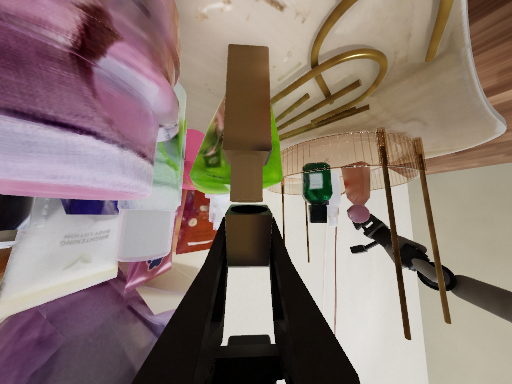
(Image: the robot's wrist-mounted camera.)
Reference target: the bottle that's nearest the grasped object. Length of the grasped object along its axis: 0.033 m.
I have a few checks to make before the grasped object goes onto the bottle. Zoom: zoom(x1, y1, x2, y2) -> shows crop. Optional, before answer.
zoom(190, 190, 300, 300)
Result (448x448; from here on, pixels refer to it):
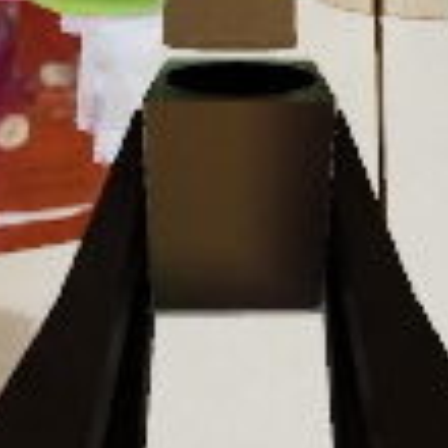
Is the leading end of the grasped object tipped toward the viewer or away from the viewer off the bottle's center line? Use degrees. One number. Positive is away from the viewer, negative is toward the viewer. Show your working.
If it were straight, the grasped object would be seen about 87° from end-on
It's seen about 103° from end-on
Its tail end leans 103 - 87 = 16° away from the viewer, so its leading end points toward the viewer
Answer: -16
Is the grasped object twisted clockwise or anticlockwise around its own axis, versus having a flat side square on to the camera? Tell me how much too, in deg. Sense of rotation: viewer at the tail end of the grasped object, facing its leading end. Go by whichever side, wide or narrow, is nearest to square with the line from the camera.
0 degrees
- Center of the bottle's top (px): (231, 46)
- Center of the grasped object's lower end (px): (240, 76)
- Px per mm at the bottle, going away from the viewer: 0.6
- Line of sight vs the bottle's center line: 84 degrees
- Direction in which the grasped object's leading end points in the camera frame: [0.02, -0.99, -0.11]
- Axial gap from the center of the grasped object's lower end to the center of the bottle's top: 5.2 mm
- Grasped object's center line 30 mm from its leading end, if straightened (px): (238, 270)
